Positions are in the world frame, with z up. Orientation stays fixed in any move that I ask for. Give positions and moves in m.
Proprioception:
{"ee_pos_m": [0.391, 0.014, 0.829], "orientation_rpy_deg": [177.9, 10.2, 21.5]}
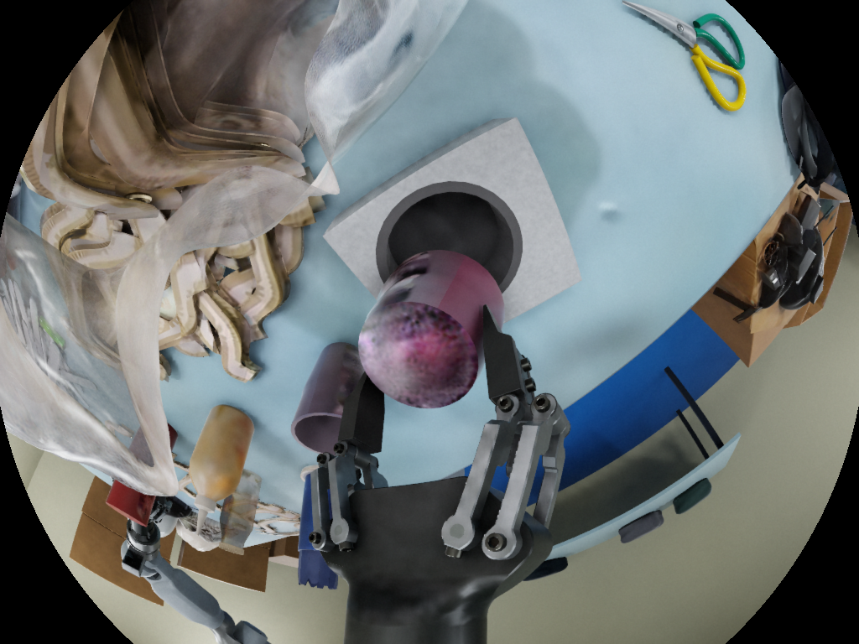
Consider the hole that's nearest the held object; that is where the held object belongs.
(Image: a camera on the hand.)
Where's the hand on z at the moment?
0.829
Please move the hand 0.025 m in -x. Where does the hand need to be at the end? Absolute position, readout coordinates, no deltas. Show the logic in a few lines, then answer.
Now at [0.391, 0.014, 0.829]
Move by [-0.025, 0.000, 0.000]
x: 0.391 - 0.025 = 0.366
y: 0.014 + 0.000 = 0.014
z: 0.829 + 0.000 = 0.829
Final answer: [0.366, 0.014, 0.829]
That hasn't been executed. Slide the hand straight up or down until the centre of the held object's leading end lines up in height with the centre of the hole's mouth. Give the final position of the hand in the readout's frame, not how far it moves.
[0.391, 0.014, 0.813]
